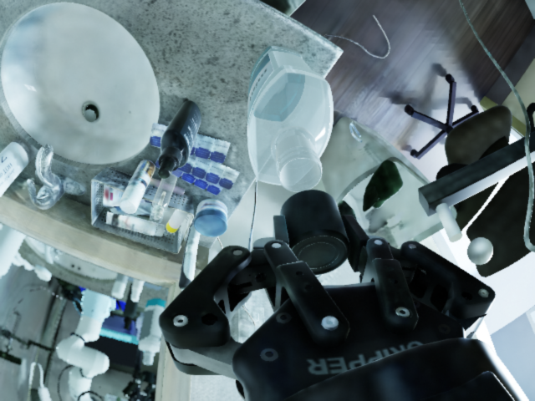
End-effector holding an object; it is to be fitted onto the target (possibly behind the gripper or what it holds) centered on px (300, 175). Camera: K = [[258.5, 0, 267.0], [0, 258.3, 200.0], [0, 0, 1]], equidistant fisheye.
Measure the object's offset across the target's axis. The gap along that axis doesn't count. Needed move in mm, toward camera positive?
10.9 mm
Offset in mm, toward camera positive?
-10.9 mm
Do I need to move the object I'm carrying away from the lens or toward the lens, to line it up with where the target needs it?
I need to move it toward the lens.
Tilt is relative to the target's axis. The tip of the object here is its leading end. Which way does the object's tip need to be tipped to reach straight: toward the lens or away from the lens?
Toward the lens, by 6°.
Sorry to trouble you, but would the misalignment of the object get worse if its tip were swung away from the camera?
Yes
